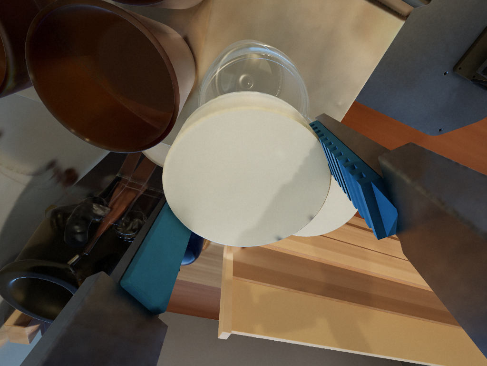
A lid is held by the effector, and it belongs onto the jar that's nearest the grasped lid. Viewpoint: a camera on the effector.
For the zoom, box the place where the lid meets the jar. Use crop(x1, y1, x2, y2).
crop(120, 0, 360, 240)
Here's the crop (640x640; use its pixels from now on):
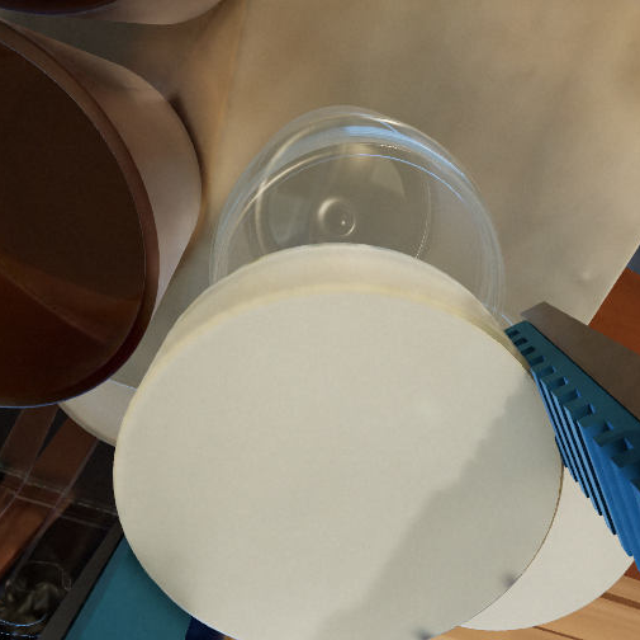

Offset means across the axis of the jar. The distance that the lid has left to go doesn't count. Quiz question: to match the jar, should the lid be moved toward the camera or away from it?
Toward it

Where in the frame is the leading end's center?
(335, 437)

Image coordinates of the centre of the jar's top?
(358, 309)

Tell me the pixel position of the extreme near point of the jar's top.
(341, 141)

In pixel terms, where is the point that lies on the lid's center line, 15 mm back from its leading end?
(338, 488)

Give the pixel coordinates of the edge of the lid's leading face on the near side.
(308, 243)

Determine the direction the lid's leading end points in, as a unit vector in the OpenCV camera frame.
[-0.03, -0.56, 0.83]

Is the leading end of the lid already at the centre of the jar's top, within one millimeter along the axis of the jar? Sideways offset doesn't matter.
no

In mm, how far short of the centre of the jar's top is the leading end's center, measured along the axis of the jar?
26.1 mm

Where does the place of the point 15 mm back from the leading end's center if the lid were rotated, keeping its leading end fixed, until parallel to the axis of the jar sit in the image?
(337, 487)

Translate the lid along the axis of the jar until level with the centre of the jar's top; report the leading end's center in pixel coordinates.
(331, 374)

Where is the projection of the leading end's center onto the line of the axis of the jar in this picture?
(369, 362)
